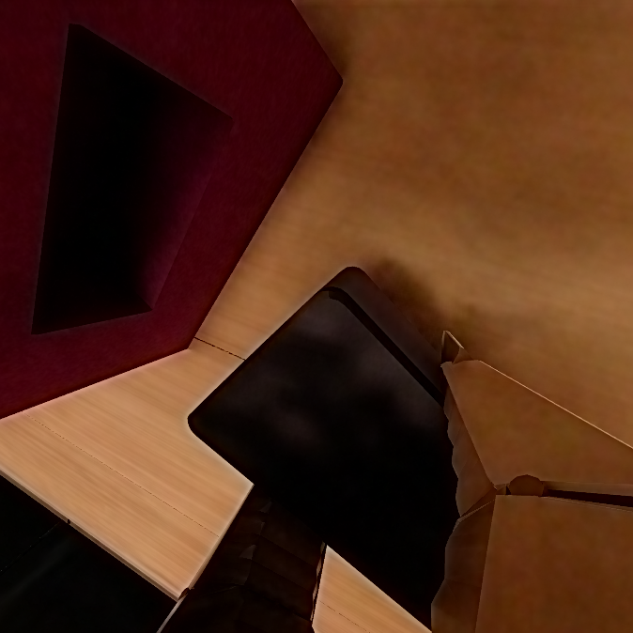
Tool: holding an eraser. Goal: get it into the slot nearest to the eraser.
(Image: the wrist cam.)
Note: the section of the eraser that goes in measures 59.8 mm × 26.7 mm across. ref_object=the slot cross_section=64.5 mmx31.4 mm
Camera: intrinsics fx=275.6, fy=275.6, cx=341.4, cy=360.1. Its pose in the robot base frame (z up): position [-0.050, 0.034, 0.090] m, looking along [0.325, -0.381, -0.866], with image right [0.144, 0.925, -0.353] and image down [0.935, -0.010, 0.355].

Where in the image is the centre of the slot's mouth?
(129, 231)

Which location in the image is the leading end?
(263, 342)

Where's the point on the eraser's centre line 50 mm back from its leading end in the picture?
(386, 461)

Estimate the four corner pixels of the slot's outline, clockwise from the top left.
(69, 18), (236, 118), (152, 310), (30, 336)

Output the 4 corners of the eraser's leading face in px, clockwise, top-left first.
(181, 422), (320, 285), (349, 259), (235, 371)

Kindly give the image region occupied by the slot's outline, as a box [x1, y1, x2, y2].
[30, 18, 236, 336]

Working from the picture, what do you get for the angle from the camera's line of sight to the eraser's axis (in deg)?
89°

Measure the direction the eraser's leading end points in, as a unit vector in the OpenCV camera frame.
[-0.68, -0.70, -0.23]

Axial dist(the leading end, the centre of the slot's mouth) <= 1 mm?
no

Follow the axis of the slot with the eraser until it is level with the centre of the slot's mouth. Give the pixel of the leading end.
(157, 231)

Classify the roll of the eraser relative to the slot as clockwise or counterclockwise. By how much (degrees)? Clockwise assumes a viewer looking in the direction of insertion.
clockwise, 1°

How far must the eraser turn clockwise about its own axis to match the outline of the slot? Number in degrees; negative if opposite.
-1

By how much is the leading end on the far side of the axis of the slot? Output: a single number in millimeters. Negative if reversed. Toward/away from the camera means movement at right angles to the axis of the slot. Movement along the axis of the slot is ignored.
+5.1

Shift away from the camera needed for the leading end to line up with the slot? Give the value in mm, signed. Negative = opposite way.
-5.1

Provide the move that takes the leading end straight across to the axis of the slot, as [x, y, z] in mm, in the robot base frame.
[0.2, -0.2, 7.0]

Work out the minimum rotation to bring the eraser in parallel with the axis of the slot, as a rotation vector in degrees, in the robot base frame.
[7, -8, 6]

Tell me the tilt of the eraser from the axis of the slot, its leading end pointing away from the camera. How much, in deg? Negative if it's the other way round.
-12

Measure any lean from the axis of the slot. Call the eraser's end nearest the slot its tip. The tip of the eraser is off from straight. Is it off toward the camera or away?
toward
